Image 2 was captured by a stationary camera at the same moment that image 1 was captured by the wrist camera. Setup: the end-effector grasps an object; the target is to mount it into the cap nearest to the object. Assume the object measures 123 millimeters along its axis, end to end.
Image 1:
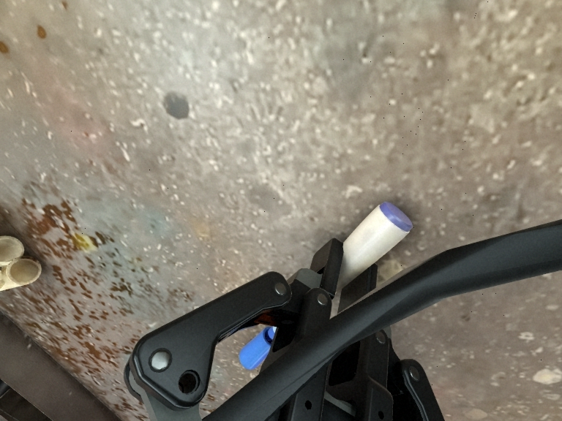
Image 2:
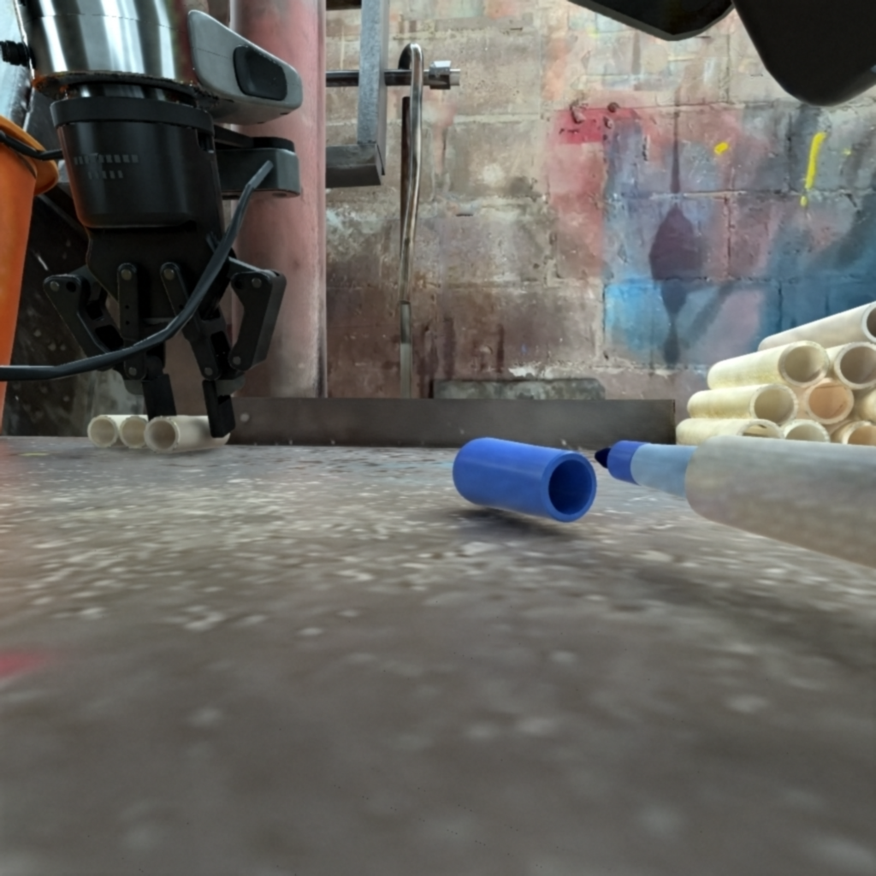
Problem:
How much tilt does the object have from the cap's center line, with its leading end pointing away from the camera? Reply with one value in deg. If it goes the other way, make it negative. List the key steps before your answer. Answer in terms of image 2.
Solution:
If it were straight, the object would be seen about 43° from end-on
It's seen about 42° from end-on
Its tail end leans 43 - 42 = 1° nearer to the camera, so its leading end points further from the camera
So: 1

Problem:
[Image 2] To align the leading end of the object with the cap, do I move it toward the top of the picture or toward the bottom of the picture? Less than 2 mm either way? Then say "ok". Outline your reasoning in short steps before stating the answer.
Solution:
Leading end at (597, 455), cap at (570, 487)
Gap along the axis ≈ 3.5 mm
Pushed straight in, it lands at (585, 454)
Its miss has a component of 34.3 px toward the top of the picture
Scale that way ≈ 4.84 px/mm
Offset = 34.3 / 4.84 = 7.1 mm
So: Down

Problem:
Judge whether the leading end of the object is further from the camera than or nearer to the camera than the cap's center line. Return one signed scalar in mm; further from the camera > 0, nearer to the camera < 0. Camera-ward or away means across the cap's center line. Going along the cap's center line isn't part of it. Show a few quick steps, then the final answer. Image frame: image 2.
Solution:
Image 2: leading end at (597, 455), cap at (570, 487)
Image 1: leading end at (267, 339), cap at (271, 336)
Let g be the gap along the axis, d the offset away from image 2's camera, and s the offset downward in image 2
s ≈ -7.1 mm
In image 2 it looks 4.1 mm out along the axis: 0.65 g + 0.76 d + 0.04 s = 4.1
In image 1 it looks -3.5 mm out along the axis: 0.65 g - 0.23 d + 0.73 s = -3.5
Solving: g = 3.6 mm, d = 2.7 mm
So: 2.7
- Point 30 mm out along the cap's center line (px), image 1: (293, 314)
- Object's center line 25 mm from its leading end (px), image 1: (287, 320)
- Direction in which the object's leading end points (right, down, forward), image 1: [-0.54, 0.71, 0.45]
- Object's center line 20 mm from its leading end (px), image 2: (677, 470)
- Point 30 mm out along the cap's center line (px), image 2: (697, 510)
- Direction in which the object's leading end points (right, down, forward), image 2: [-0.42, -0.10, 0.90]
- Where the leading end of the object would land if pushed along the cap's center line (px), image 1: (264, 341)

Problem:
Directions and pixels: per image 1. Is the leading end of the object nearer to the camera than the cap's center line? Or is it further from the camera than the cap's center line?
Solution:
Nearer

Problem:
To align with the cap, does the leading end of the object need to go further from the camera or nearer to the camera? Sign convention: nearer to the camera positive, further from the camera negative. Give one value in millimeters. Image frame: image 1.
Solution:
-7.6
